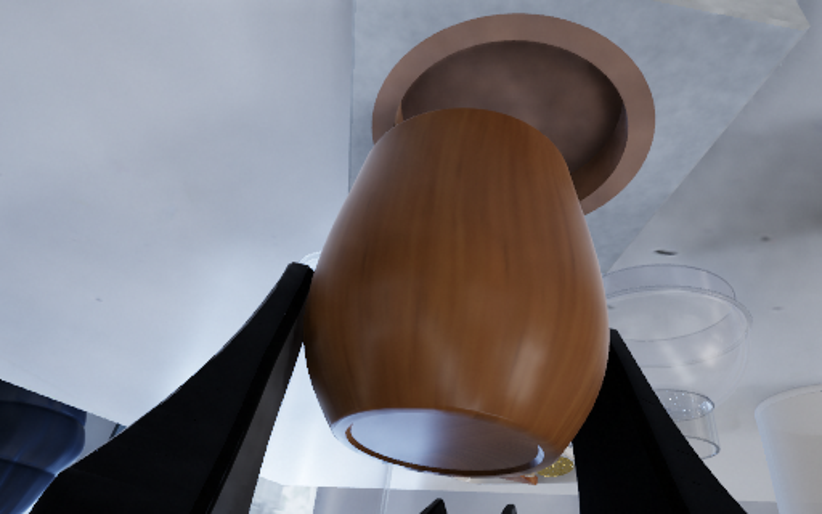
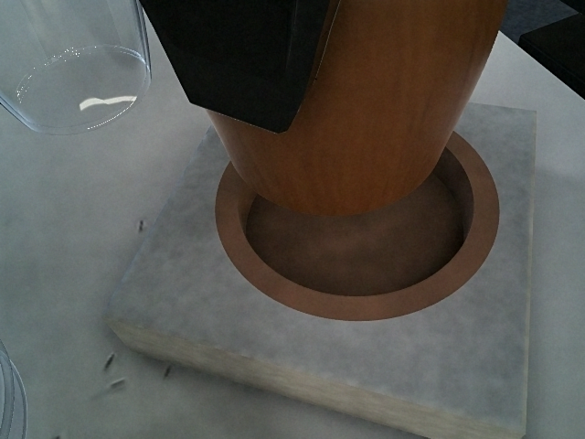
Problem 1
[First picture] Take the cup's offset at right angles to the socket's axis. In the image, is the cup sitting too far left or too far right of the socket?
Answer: Left
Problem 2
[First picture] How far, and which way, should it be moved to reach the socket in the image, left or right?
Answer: 11.9 mm right
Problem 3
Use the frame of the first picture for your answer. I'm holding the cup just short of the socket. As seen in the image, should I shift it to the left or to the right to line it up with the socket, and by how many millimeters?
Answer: To the right, 11.9 mm
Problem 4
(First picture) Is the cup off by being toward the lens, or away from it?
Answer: Away from the lens, 6.7 mm.
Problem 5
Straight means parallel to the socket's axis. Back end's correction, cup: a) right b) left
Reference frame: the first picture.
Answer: b
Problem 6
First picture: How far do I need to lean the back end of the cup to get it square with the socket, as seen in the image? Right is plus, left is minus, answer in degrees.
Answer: -2°
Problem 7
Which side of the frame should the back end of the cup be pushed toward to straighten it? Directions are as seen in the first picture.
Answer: Left
